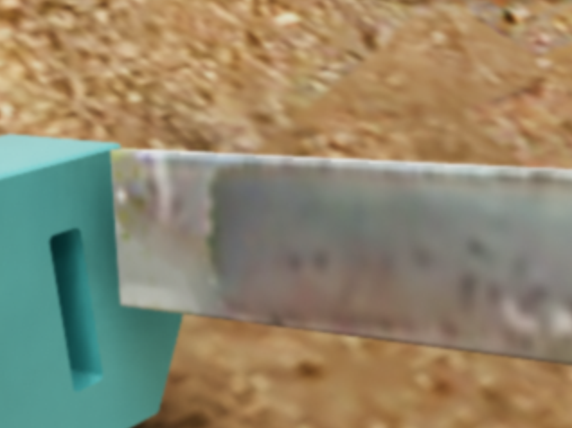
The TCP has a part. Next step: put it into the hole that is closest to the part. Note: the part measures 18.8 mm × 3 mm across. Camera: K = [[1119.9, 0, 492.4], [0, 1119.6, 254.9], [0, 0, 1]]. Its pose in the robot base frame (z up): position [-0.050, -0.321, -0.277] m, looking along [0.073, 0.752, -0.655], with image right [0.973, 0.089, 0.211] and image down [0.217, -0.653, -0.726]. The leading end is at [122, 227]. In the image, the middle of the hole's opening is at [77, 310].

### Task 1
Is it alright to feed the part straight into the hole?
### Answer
No. Turn the part 7.4 deg counterclockwise, as seen from its back end. Shift the part 11 mm down in the image and 3 mm farther from the camera. Then push it straight in.
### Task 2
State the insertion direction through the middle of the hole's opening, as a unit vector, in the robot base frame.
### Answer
[-0.85, 0.34, -0.41]
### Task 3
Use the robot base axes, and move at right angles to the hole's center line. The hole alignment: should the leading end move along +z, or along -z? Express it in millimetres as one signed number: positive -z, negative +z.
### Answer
10
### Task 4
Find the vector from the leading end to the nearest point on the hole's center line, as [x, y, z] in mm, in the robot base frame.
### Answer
[2.3, -5.7, -9.6]
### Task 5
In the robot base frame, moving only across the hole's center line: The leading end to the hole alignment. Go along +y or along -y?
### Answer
-y
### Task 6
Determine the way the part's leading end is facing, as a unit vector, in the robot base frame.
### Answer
[-0.85, 0.31, -0.43]
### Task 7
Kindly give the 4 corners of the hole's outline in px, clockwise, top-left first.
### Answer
[48, 236], [79, 226], [103, 379], [74, 393]
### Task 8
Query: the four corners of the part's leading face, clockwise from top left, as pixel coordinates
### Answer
[108, 149], [127, 148], [136, 301], [118, 306]
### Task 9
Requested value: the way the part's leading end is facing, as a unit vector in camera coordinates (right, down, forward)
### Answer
[-0.89, -0.08, 0.45]
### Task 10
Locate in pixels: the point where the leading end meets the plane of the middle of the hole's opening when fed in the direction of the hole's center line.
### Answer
[72, 220]
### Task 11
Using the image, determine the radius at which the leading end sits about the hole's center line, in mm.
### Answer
11 mm
